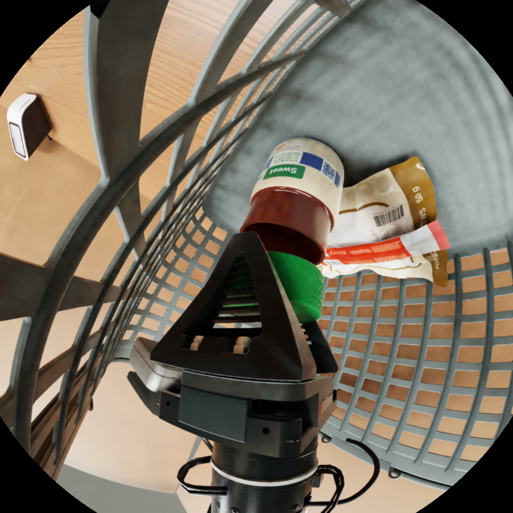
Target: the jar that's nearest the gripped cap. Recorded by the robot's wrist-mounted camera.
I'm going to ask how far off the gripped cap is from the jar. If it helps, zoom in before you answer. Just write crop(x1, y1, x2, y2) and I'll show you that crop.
crop(180, 180, 340, 340)
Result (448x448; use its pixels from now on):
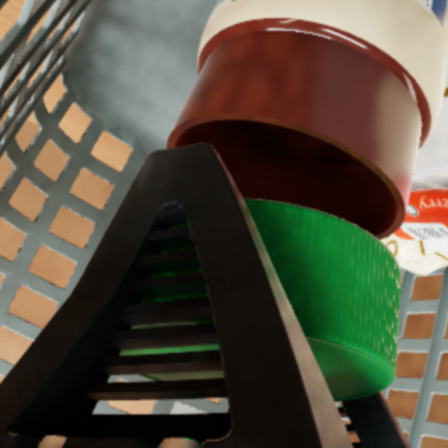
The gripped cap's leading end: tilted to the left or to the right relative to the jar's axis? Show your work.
Leading end at (256, 272)
10 mm back along its center line: (251, 311)
If it were straight, that would be at (242, 311)
The difference has a component of 8.9 px to the right
At about 4.34 px/mm, that's 8.9 / 4.34 = 2.1 mm
Its rear end leans asin(2.1 / 10) = 12° that way, so its leading end points to the left
Final answer: Left
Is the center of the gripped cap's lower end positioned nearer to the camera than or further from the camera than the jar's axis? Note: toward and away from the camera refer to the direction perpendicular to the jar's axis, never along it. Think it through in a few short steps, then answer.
Leading end at (256, 272), jar at (282, 189)
Gap along the axis ≈ 18.6 mm
Pushed straight on, it lands at (280, 203)
Its miss has a component of 13.7 px further from the camera
Scale that way ≈ 1.7 px/mm
Offset = 13.7 / 1.7 = 8.1 mm
Final answer: Further
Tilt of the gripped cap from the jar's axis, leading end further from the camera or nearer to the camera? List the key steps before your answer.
Leading end at (256, 272)
10 mm back along its center line: (251, 311)
If it were straight, that would be at (242, 311)
The difference has a component of 1.3 px nearer to the camera
At about 0.93 px/mm, that's 1.3 / 0.93 = 1.4 mm
Its rear end leans asin(1.4 / 10) = 8° that way, so its leading end points further from the camera
Final answer: Further
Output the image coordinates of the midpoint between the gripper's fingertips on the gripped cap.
(262, 230)
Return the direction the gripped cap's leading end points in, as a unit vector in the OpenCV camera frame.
[0.14, -0.86, 0.48]
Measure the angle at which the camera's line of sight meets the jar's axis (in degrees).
65
